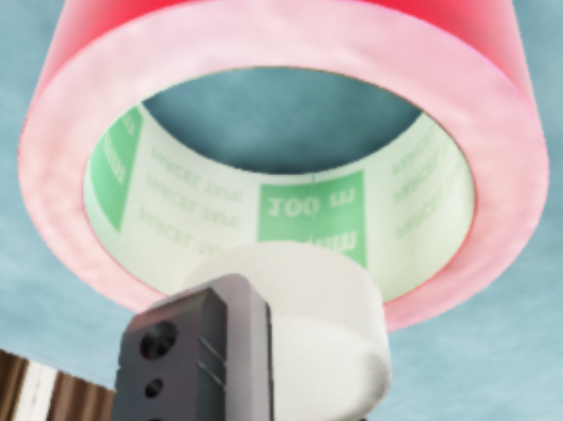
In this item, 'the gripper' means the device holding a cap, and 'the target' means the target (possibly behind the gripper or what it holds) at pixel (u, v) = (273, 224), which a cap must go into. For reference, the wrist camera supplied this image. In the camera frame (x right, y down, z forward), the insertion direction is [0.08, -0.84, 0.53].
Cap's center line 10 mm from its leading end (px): (277, 351)
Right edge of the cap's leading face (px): (380, 311)
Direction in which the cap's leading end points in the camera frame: [0.03, -0.78, 0.63]
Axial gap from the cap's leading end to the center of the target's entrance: 14 mm
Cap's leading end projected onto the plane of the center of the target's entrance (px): (279, 252)
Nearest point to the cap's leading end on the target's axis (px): (270, 283)
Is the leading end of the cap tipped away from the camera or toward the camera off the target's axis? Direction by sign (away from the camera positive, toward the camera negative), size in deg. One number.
+6.7
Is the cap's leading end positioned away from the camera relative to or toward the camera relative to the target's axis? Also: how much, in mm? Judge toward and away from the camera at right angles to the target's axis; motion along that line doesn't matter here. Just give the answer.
Away, 9 mm
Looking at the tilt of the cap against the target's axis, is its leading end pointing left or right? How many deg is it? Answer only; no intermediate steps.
Left, 2.8°
